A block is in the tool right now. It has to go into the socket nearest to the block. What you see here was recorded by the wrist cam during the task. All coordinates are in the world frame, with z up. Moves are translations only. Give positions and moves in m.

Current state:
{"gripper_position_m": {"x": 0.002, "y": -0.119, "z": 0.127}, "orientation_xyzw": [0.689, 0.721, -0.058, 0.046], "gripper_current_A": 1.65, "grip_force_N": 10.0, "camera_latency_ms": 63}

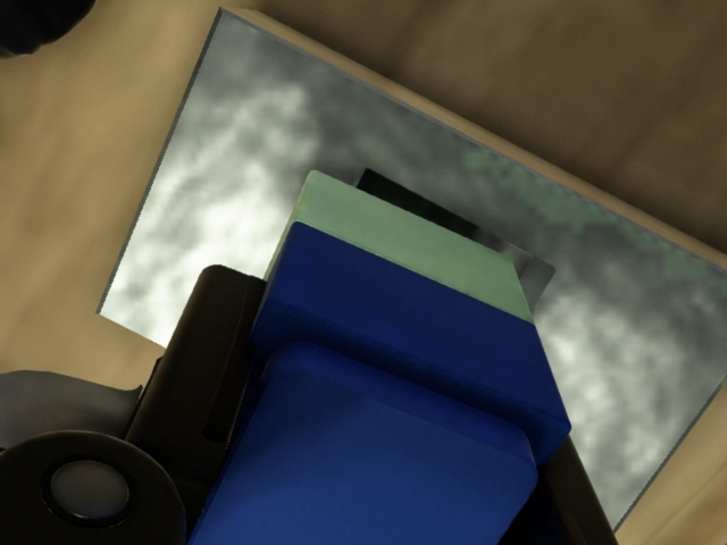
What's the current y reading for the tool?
-0.119 m
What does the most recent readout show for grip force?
10.0 N
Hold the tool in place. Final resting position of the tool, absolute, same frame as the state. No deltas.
{"x": 0.002, "y": -0.119, "z": 0.127}
